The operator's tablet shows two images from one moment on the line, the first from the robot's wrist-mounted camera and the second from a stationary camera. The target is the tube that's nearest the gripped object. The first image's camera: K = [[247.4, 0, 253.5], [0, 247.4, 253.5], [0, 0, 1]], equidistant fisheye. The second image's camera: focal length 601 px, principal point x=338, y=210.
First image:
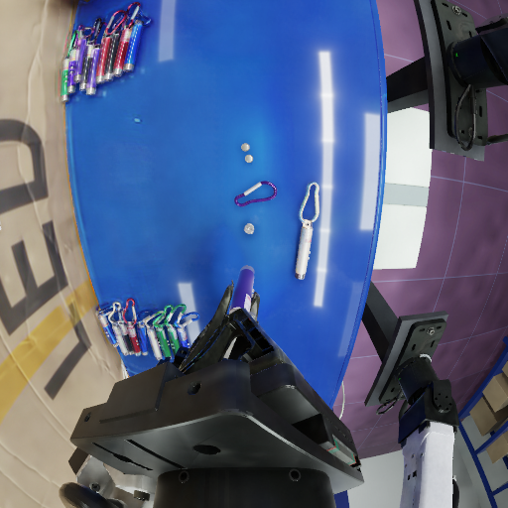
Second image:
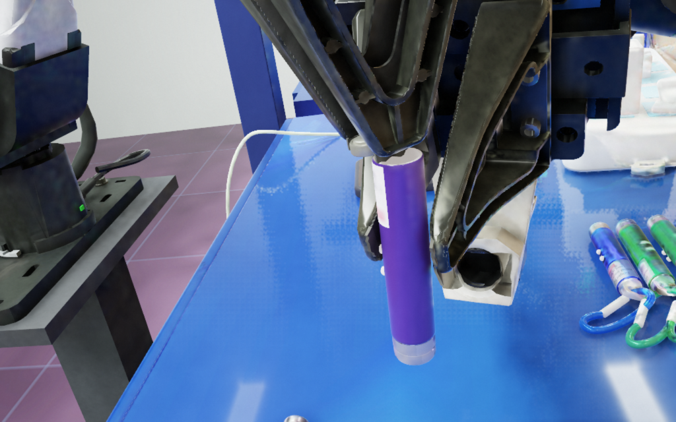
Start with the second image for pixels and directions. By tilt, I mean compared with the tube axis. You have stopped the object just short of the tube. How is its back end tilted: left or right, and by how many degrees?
Left, 4.0°
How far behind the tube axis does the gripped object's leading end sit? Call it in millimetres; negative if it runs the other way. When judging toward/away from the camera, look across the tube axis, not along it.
+0.1
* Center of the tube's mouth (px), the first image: x=238, y=315
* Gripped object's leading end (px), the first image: x=249, y=317
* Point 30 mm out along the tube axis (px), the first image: x=233, y=348
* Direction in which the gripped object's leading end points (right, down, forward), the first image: [-0.02, -0.39, 0.92]
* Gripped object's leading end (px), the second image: x=368, y=150
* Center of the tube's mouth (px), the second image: x=397, y=156
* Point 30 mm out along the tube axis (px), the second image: x=384, y=32
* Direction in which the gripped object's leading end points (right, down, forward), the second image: [0.21, 0.89, 0.41]
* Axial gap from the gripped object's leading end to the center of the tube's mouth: 2.4 mm
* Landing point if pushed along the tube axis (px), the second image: x=369, y=159
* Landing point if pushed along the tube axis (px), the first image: x=249, y=314
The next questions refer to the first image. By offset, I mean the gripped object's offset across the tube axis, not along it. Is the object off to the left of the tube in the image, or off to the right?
It's off to the right.
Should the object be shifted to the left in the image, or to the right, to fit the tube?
It should be shifted to the left.
